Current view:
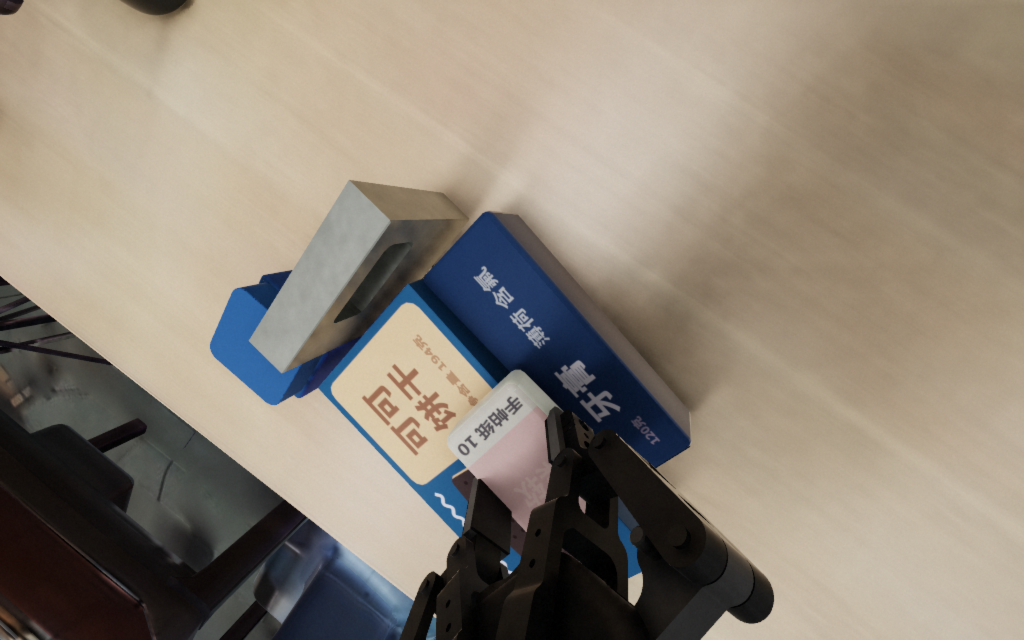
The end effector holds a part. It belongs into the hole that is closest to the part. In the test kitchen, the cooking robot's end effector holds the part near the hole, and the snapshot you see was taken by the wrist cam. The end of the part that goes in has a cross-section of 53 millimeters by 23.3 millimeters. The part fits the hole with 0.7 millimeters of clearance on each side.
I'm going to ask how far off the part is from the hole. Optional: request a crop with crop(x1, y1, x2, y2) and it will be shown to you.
crop(210, 170, 630, 590)
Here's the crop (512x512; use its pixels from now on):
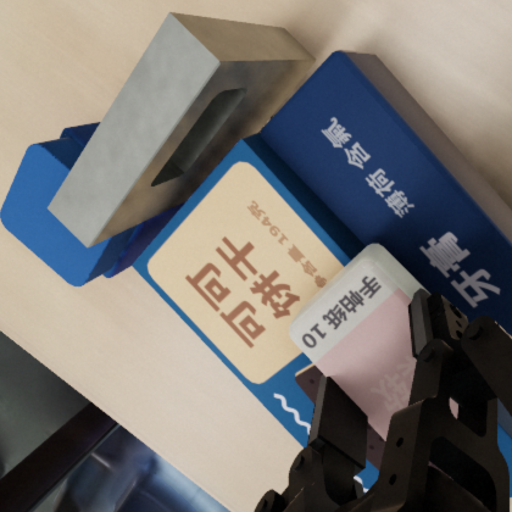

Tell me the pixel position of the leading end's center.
(329, 283)

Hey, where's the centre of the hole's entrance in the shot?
(199, 137)

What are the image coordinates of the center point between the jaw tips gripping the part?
(387, 352)

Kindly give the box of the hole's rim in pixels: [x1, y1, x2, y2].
[146, 86, 251, 189]

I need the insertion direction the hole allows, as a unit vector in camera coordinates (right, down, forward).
[-0.71, -0.70, 0.00]

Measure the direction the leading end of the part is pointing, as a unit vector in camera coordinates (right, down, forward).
[-0.70, -0.71, -0.01]

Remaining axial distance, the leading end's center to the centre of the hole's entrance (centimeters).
8.11 cm

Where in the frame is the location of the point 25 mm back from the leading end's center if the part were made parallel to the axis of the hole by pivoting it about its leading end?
(371, 324)

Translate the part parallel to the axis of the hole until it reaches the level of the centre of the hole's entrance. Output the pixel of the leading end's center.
(194, 150)

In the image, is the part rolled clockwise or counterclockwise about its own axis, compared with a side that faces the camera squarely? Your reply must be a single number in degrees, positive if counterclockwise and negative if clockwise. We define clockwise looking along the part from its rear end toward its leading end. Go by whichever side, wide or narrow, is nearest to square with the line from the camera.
26

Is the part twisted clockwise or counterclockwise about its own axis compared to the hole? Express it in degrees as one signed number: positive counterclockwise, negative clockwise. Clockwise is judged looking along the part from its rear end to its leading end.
-7

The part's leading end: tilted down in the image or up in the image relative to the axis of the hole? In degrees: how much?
1° up

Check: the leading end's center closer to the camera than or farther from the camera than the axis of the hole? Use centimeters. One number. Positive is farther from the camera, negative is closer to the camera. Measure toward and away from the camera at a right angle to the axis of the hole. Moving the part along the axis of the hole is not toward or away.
0.80

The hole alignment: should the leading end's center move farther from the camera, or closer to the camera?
closer

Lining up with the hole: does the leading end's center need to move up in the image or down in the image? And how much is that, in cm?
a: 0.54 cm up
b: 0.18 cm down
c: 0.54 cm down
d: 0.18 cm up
a

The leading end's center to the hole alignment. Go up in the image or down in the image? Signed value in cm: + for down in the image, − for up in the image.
-0.54
